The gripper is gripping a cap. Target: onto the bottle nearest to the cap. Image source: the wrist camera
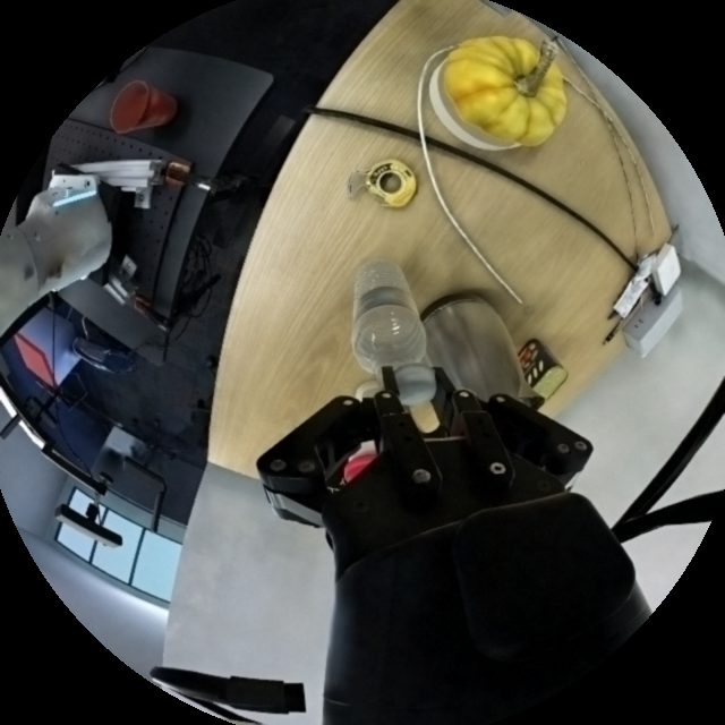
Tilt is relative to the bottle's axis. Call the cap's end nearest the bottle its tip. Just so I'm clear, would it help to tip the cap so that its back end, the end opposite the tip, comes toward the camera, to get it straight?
Yes
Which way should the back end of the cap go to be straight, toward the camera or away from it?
Toward the camera, by 8°.
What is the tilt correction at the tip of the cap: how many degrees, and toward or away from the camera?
8° away from the camera
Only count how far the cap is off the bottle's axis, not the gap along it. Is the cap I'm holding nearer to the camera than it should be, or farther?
It's nearer than it should be.
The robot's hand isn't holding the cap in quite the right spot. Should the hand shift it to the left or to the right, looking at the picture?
It should shift it to the left.
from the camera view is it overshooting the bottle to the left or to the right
to the right
